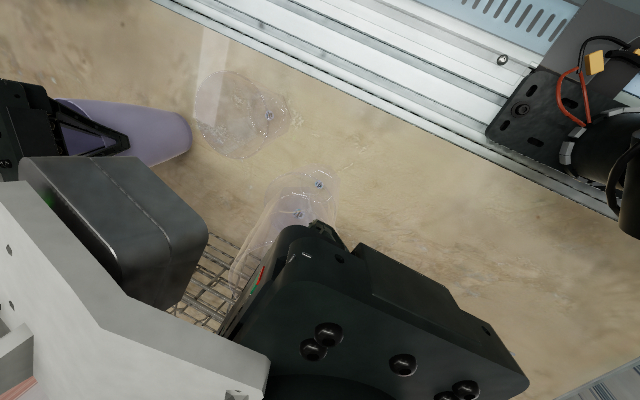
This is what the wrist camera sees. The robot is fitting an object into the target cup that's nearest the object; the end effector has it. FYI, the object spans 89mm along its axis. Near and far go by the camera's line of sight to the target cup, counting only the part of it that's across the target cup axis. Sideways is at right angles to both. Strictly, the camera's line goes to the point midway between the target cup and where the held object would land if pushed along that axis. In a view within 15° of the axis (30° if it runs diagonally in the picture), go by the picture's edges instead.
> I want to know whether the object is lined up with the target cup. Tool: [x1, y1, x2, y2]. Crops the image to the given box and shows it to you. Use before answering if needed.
[240, 140, 390, 290]
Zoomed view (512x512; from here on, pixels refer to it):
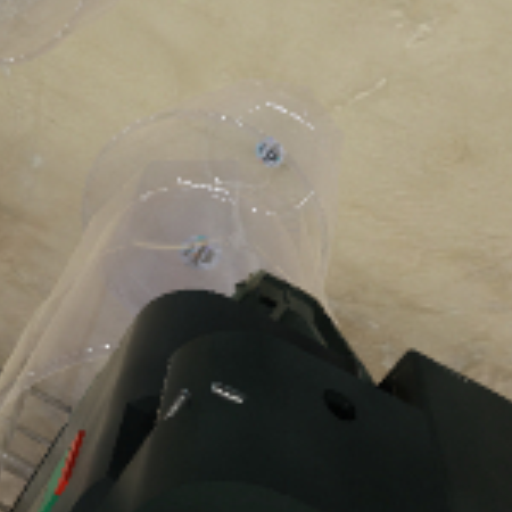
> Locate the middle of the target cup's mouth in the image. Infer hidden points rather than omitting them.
[199, 237]
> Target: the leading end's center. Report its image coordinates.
[200, 246]
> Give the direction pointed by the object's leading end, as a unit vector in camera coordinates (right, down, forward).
[-0.02, -0.52, 0.86]
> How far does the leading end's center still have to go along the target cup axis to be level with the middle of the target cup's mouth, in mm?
12.2 mm
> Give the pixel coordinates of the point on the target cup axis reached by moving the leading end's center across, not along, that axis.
[185, 254]
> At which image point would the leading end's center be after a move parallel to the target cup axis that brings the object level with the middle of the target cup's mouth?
[213, 230]
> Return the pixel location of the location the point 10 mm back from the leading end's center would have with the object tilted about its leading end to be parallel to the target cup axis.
[188, 261]
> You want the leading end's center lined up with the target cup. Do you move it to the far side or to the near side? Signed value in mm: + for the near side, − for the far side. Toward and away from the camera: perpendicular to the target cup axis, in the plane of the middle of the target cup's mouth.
-5.4
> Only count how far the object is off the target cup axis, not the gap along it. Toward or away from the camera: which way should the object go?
Away from the camera
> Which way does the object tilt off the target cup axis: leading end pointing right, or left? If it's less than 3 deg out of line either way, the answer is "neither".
left
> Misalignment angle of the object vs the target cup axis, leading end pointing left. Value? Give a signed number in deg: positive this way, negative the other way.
+18
